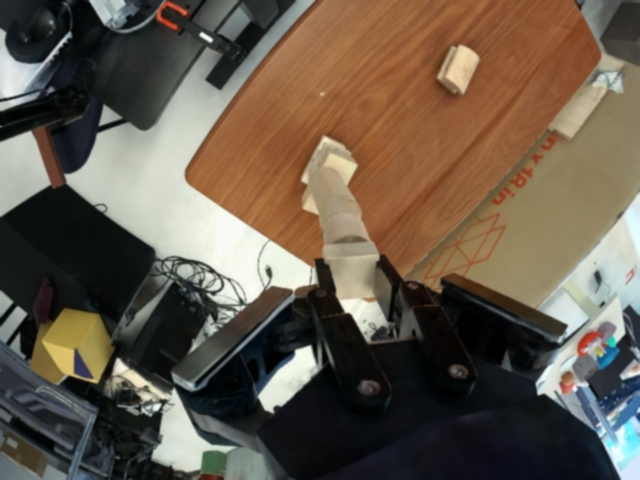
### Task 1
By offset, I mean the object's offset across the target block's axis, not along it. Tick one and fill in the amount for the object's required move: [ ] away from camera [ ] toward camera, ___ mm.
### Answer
Toward camera, 2.3 mm
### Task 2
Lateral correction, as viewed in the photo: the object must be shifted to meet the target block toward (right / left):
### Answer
Right
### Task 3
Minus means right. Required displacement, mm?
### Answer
-2.9 mm
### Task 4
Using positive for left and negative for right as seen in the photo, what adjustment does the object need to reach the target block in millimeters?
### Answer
-2.9 mm
